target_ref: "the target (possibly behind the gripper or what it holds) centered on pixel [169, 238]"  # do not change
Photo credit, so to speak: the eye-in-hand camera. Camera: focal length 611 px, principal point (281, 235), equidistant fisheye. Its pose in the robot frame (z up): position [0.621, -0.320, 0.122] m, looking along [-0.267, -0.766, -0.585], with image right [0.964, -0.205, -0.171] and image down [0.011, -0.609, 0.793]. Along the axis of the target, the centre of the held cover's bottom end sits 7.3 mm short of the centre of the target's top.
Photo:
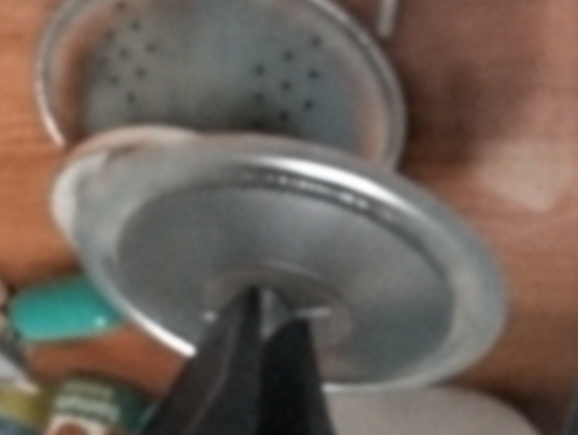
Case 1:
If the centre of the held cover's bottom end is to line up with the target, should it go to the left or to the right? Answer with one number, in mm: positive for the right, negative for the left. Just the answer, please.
-29.2
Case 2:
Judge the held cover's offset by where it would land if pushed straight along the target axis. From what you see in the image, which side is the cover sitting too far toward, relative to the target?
The right
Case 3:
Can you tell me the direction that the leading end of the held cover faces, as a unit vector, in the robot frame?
[0.04, -0.01, -1.00]
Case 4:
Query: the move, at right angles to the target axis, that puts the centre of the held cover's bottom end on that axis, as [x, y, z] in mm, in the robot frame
[-26.6, 12.2, 0.0]
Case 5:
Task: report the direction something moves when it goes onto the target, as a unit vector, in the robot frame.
[0.00, 0.00, -1.00]
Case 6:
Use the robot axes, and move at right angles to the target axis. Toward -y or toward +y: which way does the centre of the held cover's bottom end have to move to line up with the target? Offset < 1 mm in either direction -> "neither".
+y
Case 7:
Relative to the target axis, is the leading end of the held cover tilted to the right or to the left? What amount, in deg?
Right, 2°
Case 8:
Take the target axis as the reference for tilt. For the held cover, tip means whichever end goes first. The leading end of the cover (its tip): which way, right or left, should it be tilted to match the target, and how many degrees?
Left, 2°
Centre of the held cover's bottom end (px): (281, 296)
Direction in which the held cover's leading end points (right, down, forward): [0.21, -0.79, 0.58]
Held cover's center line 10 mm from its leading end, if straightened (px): (274, 333)
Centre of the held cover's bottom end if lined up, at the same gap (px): (160, 263)
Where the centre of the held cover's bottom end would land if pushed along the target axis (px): (286, 270)
